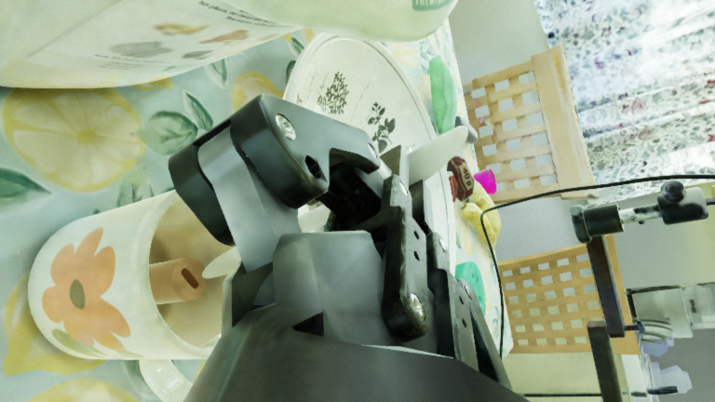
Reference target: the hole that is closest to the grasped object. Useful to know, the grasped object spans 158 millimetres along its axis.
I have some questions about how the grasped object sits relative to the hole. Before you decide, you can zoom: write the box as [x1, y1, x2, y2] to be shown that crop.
[150, 230, 250, 330]
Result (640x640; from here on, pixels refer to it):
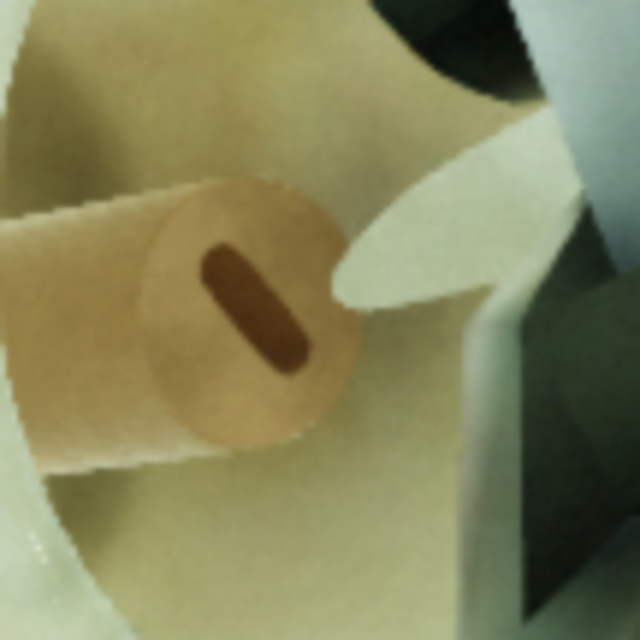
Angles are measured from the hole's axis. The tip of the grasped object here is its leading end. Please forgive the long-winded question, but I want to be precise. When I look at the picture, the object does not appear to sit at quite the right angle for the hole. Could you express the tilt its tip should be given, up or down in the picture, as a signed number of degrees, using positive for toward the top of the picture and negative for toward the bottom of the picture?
+13°
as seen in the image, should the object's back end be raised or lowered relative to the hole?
it should be lowered.
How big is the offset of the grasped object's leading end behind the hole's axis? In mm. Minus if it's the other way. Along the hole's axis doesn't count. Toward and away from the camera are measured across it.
0
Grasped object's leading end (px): (338, 294)
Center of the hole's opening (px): (256, 310)
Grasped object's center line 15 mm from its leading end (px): (460, 231)
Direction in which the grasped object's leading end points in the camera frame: [-0.81, 0.42, 0.41]
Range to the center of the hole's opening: 26.6 cm
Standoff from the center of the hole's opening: 10 mm
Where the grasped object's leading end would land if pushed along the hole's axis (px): (259, 307)
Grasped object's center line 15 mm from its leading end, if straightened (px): (460, 274)
